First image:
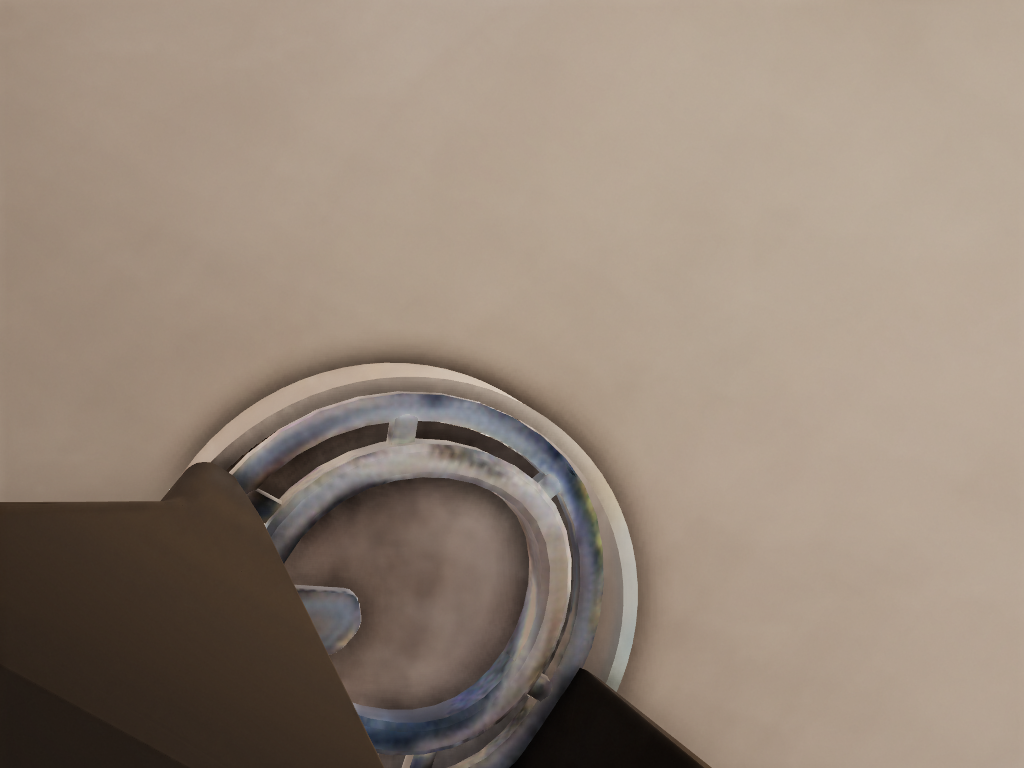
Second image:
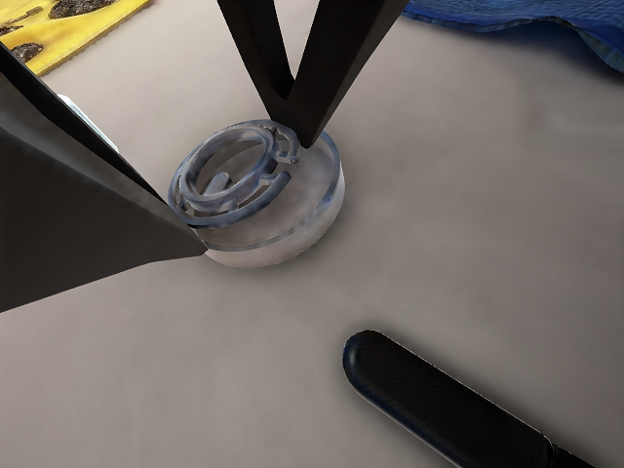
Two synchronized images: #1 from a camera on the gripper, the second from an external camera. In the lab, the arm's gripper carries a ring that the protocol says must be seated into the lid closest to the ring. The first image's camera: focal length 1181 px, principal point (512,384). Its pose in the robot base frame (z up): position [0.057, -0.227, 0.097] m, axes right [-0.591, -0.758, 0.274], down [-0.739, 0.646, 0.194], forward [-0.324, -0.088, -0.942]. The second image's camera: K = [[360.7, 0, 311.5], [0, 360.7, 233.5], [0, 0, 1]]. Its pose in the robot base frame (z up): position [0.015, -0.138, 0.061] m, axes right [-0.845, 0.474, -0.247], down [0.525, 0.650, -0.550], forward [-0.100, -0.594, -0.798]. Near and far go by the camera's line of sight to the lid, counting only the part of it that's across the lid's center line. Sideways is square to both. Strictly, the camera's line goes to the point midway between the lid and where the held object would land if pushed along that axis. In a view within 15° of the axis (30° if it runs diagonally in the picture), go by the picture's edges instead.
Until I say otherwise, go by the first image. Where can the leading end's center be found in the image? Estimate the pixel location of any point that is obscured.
(397,606)
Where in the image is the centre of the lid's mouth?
(401,625)
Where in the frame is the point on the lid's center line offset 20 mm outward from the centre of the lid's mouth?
(448,725)
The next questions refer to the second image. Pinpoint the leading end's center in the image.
(236,170)
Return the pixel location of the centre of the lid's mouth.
(254,177)
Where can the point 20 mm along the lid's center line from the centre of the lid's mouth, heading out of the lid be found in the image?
(221,118)
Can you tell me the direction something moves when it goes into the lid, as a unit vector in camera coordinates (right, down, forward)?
[0.25, 0.55, 0.80]
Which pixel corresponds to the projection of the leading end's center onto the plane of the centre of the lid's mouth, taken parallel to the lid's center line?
(242,180)
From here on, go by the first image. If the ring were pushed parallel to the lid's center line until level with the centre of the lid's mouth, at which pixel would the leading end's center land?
(390,591)
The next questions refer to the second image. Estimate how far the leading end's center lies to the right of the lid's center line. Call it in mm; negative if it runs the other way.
-3
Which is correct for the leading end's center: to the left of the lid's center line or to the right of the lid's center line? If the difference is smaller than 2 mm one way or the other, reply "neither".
Left
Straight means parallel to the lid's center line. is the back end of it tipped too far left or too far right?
left
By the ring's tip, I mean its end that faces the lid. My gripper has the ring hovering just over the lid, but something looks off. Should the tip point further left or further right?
Further left.
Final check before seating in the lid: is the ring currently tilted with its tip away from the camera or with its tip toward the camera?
It is tilted with its tip 6° toward the camera.
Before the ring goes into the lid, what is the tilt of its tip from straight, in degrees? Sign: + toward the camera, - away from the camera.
+6°
